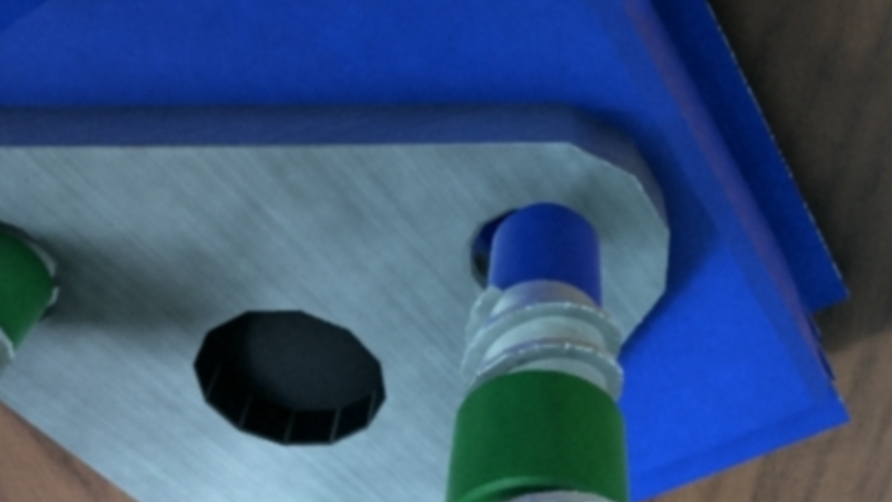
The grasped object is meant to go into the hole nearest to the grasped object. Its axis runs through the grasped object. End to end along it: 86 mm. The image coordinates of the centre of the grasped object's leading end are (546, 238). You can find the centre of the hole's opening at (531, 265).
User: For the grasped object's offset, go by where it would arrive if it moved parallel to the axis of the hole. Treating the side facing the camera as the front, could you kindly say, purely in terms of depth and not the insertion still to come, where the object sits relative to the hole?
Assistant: In front of it
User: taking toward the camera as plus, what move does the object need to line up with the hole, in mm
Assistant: -14.3 mm
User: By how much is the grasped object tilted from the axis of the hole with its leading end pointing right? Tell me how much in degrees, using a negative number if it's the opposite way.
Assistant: +1
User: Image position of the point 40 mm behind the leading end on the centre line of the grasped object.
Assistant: (539, 437)
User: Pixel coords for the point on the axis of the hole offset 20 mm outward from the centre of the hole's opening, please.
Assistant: (530, 342)
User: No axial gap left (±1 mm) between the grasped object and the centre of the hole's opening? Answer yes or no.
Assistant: no
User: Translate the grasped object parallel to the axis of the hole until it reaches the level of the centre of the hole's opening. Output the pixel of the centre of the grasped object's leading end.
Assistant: (546, 192)
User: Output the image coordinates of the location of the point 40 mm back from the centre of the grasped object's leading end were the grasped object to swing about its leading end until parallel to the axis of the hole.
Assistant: (548, 432)
